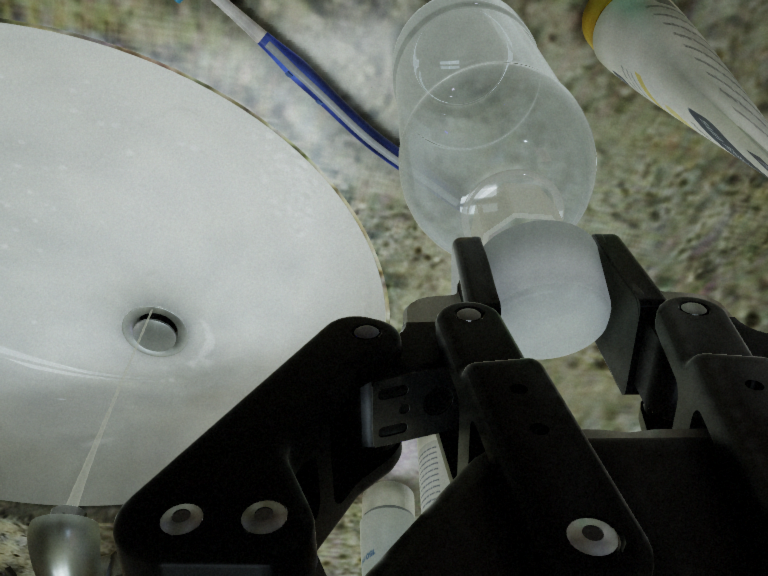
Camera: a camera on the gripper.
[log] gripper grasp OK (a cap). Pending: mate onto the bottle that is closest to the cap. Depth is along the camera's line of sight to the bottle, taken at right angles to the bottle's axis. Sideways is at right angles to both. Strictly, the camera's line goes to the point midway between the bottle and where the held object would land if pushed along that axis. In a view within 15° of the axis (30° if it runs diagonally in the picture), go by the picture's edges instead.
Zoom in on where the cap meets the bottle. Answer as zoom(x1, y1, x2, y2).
zoom(410, 130, 630, 350)
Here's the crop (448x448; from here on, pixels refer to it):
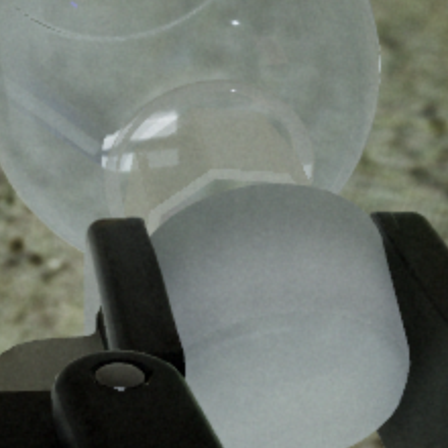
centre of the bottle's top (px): [232, 249]
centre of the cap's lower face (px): [255, 270]
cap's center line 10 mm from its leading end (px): [268, 336]
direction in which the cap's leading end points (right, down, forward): [0.00, -0.77, 0.64]
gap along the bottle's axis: 1.00 cm
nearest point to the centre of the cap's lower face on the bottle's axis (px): [246, 294]
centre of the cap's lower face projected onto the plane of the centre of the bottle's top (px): [240, 225]

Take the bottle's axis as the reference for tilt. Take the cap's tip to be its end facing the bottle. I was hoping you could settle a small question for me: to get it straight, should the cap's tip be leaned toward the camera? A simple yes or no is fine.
No

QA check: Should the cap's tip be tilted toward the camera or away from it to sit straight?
The tip should be tilted 14° away from the camera.

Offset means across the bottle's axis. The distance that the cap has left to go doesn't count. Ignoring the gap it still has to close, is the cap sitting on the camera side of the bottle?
Yes

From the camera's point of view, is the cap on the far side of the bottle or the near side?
The near side

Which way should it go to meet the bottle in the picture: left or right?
Left

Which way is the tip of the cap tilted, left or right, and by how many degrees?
Right, 5 degrees

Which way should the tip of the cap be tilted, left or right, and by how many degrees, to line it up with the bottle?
Left, 5 degrees
